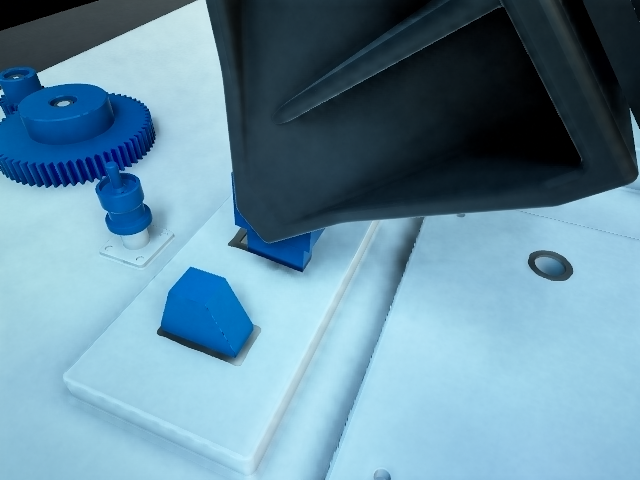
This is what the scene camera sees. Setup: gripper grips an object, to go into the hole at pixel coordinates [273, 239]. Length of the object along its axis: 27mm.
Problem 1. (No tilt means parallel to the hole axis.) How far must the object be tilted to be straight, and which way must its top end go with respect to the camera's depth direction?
3 degrees, top end away from the camera
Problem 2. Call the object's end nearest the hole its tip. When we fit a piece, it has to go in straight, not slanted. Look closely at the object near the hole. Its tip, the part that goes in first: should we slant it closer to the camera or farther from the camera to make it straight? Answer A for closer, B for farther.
A
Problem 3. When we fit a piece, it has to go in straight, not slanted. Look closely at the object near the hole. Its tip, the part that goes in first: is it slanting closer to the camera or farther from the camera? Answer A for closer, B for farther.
B
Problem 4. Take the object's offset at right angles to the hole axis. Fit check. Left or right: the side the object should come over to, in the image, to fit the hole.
Left
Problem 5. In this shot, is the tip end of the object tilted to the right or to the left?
It's tilted to the left.
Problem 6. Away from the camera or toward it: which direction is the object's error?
Toward the camera.
